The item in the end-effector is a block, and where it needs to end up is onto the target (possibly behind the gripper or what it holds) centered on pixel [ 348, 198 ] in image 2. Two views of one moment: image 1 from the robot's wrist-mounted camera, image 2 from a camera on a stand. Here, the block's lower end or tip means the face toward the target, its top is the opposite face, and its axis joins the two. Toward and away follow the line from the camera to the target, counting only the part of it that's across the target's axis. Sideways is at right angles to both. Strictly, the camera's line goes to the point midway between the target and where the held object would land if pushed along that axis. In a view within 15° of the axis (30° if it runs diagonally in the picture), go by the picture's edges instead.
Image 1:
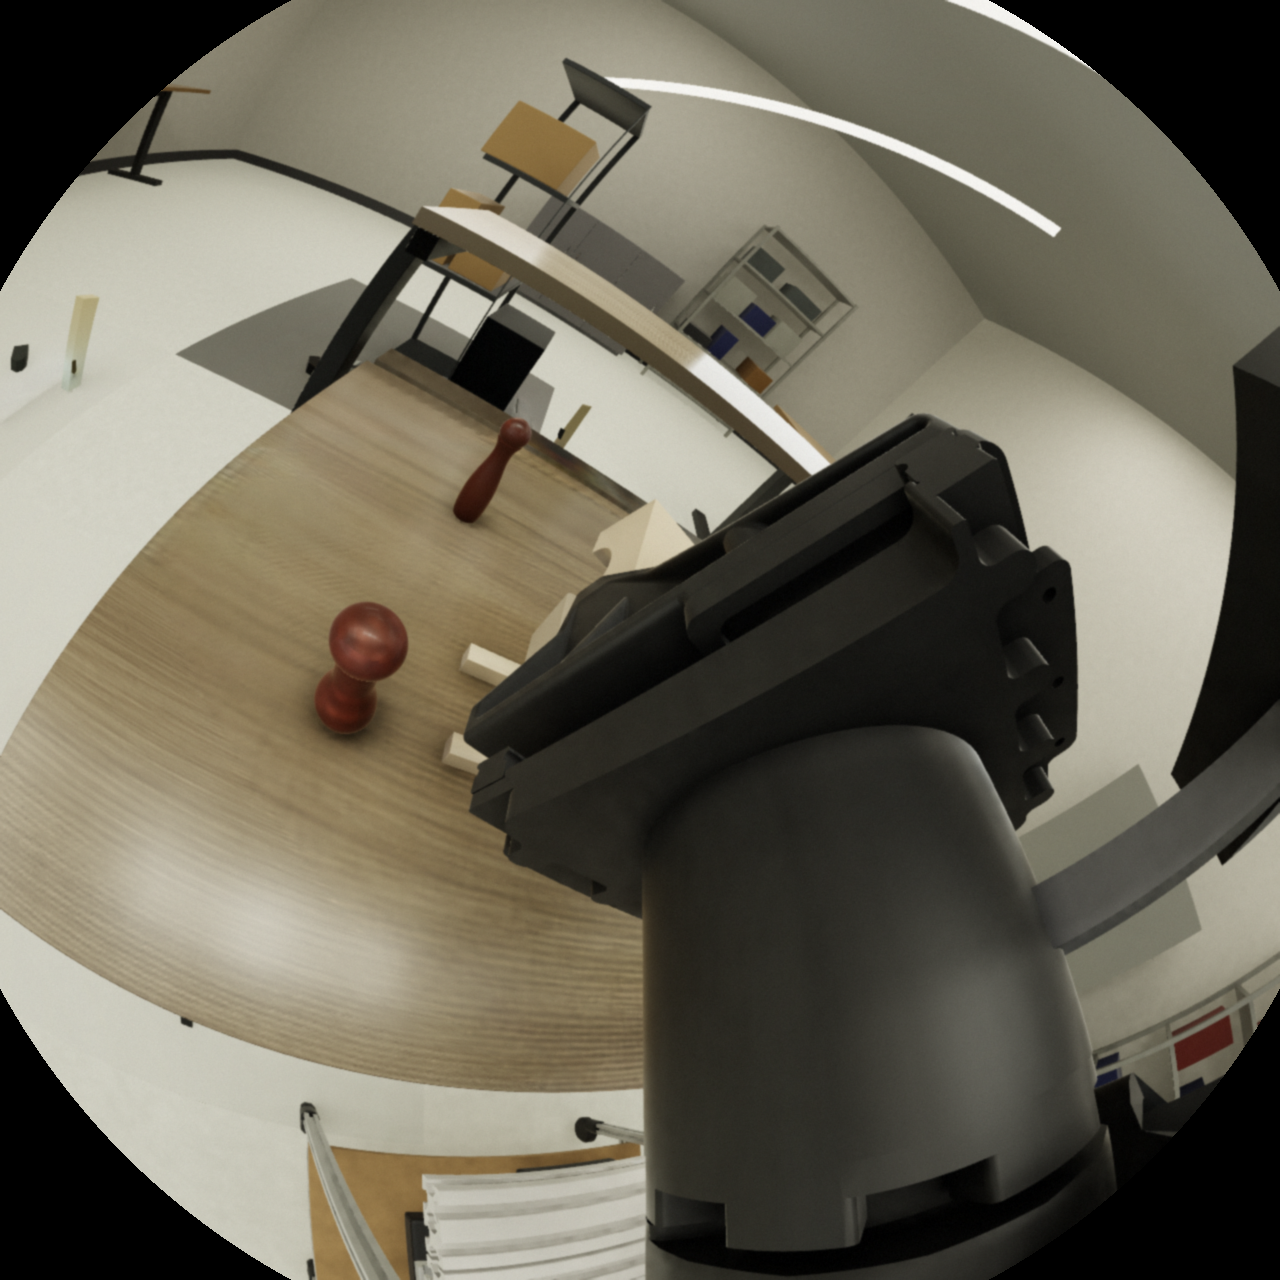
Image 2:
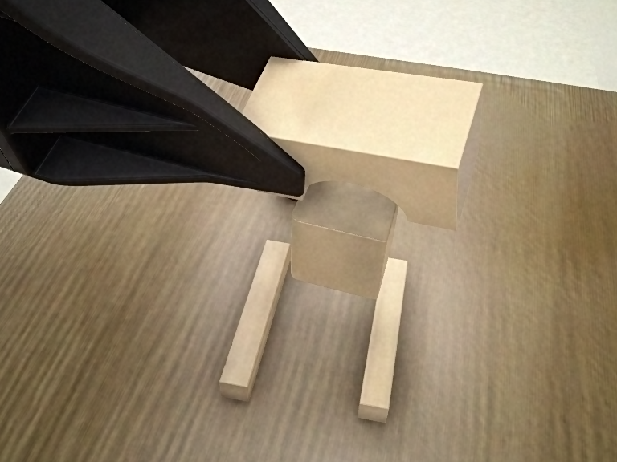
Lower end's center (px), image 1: (606, 606)
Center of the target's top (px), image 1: (594, 633)
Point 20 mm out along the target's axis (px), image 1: (626, 601)
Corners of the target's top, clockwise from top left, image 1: (568, 589), (626, 624), (621, 679), (556, 643)
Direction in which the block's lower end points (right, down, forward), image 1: [-0.77, 0.35, 0.54]
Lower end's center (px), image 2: (366, 172)
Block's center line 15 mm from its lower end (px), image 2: (361, 140)
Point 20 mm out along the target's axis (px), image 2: (353, 150)
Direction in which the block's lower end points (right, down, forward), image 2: [0.17, 0.53, 0.83]
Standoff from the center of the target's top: 11 mm
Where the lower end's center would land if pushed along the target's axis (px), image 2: (363, 197)
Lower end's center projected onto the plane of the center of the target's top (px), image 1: (590, 623)
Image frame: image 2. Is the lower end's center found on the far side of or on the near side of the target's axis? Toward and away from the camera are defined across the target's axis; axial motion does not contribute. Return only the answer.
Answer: Far side
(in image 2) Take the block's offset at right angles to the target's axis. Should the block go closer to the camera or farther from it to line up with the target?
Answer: Closer
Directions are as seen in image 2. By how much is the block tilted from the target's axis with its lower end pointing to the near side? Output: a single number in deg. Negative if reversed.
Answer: -11.7
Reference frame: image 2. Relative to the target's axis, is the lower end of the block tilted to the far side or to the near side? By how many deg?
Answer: 11.7 deg to the far side
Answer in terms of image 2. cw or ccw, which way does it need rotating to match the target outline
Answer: ccw
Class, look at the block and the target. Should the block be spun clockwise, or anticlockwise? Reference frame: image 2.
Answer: anticlockwise
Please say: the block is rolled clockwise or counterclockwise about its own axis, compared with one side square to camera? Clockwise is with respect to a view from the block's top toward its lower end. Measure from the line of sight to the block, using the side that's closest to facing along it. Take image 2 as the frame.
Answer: Clockwise
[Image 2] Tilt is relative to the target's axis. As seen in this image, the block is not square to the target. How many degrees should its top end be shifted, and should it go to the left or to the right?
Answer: 9.7 degrees, to the right
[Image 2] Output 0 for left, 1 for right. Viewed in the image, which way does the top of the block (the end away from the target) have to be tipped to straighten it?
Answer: 1
